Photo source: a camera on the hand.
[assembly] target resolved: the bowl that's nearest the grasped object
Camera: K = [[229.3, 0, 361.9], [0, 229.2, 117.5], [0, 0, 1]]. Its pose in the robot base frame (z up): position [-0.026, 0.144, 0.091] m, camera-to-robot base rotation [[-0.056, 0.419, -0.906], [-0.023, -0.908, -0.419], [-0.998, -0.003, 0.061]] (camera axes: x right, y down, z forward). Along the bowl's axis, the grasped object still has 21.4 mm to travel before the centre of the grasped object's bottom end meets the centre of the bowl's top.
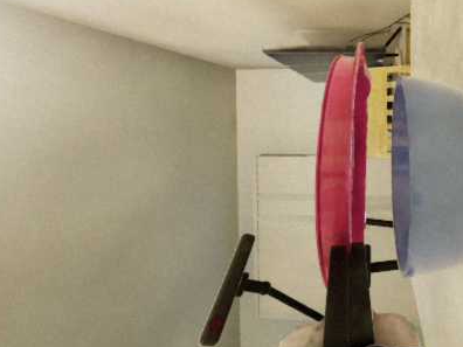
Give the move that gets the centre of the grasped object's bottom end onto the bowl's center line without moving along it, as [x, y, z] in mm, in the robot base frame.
[-10.6, -12.6, 0.0]

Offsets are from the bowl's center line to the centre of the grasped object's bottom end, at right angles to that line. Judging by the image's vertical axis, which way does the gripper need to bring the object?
Down

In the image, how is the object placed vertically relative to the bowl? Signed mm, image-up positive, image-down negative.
+3.9 mm

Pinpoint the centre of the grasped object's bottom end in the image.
(370, 162)

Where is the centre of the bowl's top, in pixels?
(396, 167)

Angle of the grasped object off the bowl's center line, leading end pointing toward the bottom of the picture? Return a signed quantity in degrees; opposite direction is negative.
0

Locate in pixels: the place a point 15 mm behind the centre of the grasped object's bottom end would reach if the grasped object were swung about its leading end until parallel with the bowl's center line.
(350, 161)

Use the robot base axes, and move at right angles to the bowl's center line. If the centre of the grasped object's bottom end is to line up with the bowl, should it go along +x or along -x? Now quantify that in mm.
10.6 mm -x

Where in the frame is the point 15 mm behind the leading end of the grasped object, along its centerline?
(350, 161)

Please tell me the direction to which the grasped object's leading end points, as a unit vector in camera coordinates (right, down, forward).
[1.00, 0.01, -0.06]

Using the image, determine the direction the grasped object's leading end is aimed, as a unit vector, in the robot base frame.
[0.00, 0.00, -1.00]

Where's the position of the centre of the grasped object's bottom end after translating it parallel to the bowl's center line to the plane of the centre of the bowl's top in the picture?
(398, 162)

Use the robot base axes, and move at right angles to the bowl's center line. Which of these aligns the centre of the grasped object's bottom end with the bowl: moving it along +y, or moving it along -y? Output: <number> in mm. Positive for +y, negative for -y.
-12.6

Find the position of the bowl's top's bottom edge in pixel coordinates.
(398, 268)
